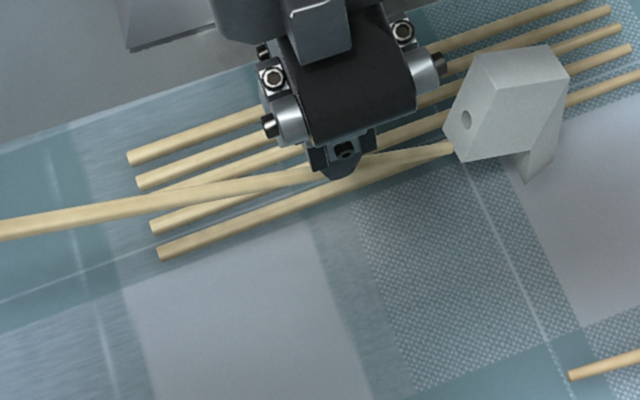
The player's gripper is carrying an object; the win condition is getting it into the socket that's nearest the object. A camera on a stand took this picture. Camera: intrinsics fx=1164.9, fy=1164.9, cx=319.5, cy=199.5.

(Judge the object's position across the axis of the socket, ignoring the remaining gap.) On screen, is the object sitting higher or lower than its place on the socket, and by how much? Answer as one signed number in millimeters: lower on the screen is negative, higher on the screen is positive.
-8.2 mm
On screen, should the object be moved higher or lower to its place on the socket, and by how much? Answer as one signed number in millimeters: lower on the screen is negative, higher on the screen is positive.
+8.2 mm
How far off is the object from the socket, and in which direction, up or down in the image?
8.2 mm down
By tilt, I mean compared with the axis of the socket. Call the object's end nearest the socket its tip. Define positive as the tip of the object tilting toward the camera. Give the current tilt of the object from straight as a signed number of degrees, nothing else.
2
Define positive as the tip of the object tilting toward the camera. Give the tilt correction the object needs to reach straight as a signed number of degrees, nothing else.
-2
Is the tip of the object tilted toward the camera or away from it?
toward
